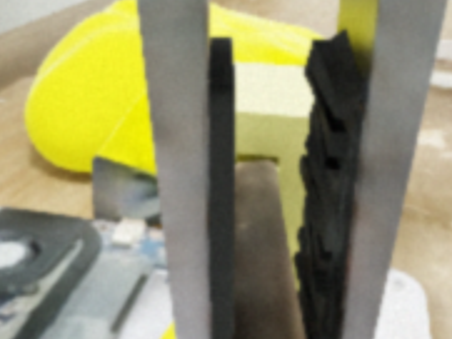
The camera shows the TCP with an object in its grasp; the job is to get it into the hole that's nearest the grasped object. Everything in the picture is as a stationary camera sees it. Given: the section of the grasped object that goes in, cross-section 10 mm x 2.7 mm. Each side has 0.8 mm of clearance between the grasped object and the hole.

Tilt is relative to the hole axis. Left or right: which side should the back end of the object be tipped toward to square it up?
Left

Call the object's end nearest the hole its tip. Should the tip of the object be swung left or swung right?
It should be swung right.

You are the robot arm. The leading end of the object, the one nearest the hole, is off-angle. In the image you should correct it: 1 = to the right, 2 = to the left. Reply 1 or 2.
1

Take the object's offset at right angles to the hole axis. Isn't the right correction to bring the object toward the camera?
No
